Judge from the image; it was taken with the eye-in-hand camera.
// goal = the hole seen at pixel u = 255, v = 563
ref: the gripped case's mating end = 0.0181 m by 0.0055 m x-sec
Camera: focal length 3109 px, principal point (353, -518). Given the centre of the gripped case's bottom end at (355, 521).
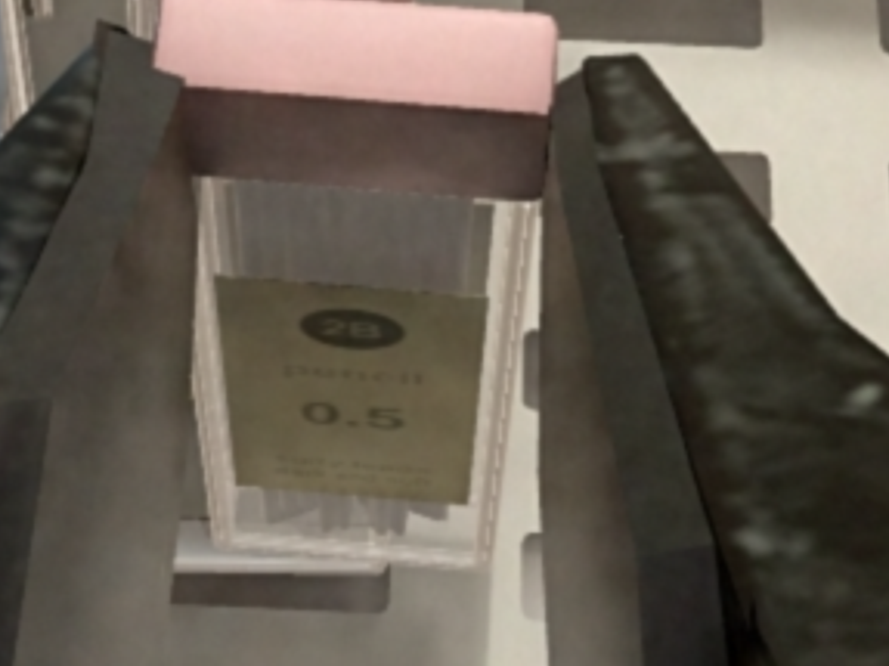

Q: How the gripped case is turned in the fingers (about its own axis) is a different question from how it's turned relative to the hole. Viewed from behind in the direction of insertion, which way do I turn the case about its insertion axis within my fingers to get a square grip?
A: Anticlockwise
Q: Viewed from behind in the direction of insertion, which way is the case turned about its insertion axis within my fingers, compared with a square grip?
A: Clockwise
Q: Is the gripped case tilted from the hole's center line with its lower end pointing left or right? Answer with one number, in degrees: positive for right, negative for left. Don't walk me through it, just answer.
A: 1
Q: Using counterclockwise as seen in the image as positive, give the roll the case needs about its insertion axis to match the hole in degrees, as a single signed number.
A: 3
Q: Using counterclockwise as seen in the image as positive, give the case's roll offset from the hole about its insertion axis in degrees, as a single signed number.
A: -3
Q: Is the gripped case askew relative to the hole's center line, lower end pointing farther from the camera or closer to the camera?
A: farther
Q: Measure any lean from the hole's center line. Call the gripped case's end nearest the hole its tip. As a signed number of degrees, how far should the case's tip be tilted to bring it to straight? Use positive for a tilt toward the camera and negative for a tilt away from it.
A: +4°
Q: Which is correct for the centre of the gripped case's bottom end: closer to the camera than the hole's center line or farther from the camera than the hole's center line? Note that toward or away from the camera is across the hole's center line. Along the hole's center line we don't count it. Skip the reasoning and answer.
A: farther
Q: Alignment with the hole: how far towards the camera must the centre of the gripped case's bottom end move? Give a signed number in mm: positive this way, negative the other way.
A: 2
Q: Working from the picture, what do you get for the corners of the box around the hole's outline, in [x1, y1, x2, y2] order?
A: [117, 514, 391, 614]
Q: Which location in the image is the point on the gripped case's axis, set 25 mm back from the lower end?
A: (355, 396)
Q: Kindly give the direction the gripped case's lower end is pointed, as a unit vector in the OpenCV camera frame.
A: [0.00, 0.57, 0.82]
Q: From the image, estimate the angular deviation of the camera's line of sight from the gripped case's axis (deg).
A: 16
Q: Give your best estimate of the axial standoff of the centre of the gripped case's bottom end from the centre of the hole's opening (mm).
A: 3
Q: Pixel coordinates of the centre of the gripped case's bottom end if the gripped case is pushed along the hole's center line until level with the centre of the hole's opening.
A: (354, 538)
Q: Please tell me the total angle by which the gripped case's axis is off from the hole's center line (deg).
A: 5
